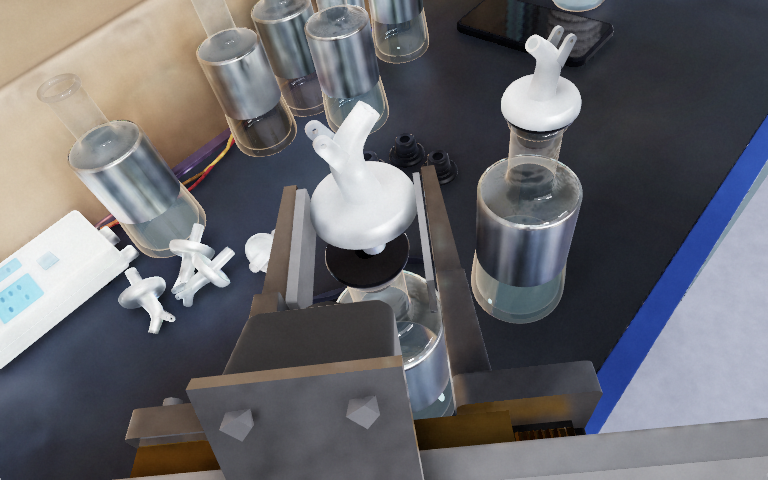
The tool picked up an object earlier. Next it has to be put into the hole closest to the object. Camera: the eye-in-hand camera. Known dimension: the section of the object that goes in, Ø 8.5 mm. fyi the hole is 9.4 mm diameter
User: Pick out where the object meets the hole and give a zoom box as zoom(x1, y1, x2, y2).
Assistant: zoom(290, 140, 470, 320)
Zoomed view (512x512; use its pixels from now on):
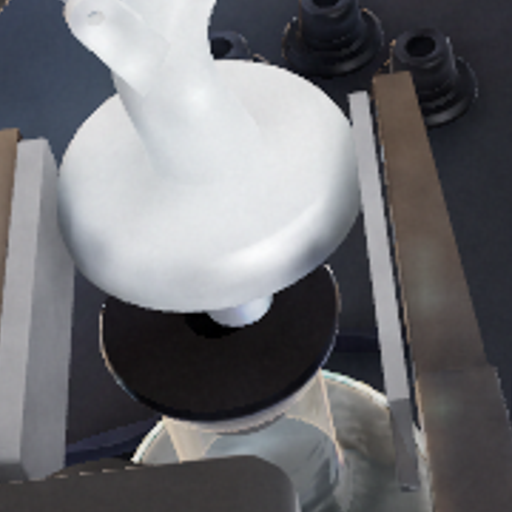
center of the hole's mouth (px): (217, 310)
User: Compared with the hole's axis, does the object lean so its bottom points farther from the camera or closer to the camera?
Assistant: closer
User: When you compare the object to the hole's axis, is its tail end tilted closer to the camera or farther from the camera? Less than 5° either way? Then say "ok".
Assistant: ok
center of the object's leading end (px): (239, 302)
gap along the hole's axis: 13 mm
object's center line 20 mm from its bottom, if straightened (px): (210, 197)
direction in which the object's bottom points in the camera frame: [0.15, 0.65, 0.74]
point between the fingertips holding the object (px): (206, 157)
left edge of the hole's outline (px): (184, 319)
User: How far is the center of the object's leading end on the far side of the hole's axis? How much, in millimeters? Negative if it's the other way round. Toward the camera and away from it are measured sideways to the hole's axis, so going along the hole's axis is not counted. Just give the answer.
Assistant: -10
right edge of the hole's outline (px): (250, 300)
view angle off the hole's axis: 37.6°
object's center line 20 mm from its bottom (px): (209, 189)
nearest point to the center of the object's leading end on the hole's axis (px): (199, 250)
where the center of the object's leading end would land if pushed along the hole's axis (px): (255, 360)
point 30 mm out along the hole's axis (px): (173, 162)
